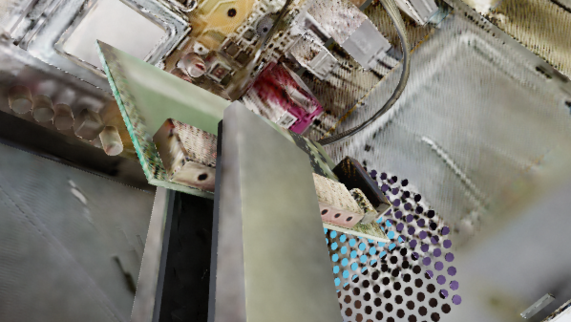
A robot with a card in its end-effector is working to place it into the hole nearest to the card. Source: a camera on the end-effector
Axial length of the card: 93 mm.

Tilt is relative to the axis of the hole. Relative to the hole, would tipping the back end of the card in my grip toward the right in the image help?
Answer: Yes

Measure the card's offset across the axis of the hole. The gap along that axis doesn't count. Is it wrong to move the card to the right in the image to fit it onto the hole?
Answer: Yes

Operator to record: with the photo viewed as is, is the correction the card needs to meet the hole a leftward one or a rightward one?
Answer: Leftward

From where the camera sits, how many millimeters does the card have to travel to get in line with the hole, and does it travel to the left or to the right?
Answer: 5.0 mm, to the left

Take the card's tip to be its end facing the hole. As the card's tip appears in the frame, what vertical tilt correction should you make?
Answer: Tip tilted down

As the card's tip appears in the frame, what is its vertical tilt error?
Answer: Tip tilted up

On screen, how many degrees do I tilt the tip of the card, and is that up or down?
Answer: 3°, down

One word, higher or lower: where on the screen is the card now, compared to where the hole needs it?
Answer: lower

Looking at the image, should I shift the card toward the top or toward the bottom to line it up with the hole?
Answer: Shift it toward the top of the image.
